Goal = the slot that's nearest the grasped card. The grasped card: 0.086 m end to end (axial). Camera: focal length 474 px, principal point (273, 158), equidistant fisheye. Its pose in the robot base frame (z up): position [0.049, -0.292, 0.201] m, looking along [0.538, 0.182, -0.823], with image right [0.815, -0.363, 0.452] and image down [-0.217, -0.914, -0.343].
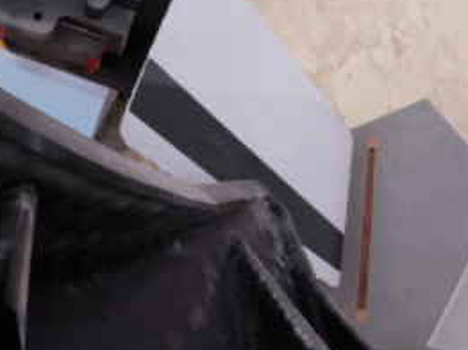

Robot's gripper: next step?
Tilt the grasped card's rear end 9° toward the bottom of the picture and 12° away from the viewer, pivoting on its leading end. Move the grasped card 1 mm toward the bottom of the picture and 5 mm toward the viewer. Then push it straight in.

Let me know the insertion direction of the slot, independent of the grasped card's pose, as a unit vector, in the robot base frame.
[0.79, -0.55, -0.27]

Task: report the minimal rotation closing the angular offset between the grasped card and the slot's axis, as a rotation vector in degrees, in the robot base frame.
[-8, -12, 1]

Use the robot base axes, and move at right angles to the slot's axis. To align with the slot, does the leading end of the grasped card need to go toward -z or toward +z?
+z

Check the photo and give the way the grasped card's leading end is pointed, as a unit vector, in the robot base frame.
[0.69, -0.52, -0.51]

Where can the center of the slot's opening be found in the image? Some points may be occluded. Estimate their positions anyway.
(366, 223)

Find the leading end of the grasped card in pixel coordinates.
(345, 207)

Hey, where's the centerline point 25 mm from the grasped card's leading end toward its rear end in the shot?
(309, 170)

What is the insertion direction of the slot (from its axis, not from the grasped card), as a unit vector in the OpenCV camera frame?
[0.72, 0.43, 0.55]

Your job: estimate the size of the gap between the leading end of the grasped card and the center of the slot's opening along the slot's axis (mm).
7

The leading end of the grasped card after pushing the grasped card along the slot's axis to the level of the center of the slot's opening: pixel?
(359, 215)

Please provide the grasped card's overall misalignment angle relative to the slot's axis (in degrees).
15
